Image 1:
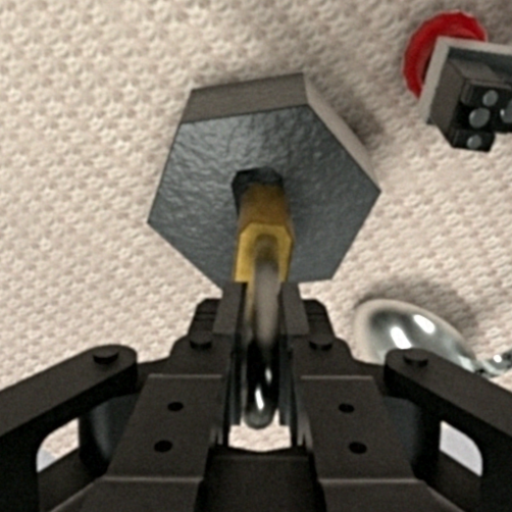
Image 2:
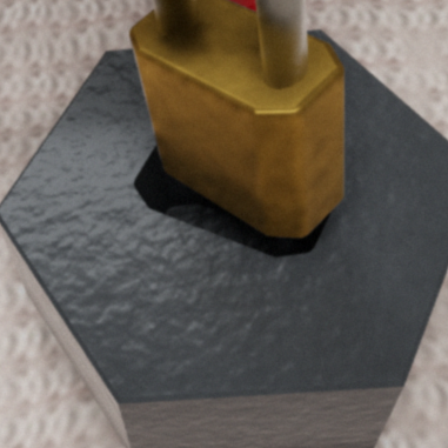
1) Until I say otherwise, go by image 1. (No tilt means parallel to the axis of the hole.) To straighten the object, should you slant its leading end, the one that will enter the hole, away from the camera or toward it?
toward

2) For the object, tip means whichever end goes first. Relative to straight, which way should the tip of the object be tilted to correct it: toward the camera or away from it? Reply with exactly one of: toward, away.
toward

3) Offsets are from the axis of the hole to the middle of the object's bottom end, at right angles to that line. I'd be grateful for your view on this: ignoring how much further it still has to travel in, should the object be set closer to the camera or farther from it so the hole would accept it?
closer

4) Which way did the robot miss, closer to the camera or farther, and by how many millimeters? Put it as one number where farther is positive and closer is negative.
+3.0 mm

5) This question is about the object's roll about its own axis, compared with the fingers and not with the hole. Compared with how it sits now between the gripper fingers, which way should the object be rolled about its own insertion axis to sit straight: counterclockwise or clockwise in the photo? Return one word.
counterclockwise

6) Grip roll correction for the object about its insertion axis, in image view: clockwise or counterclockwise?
counterclockwise

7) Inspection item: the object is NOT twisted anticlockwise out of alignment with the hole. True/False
True

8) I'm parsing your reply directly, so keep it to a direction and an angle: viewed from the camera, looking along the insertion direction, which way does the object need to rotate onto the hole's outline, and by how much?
counterclockwise 17°
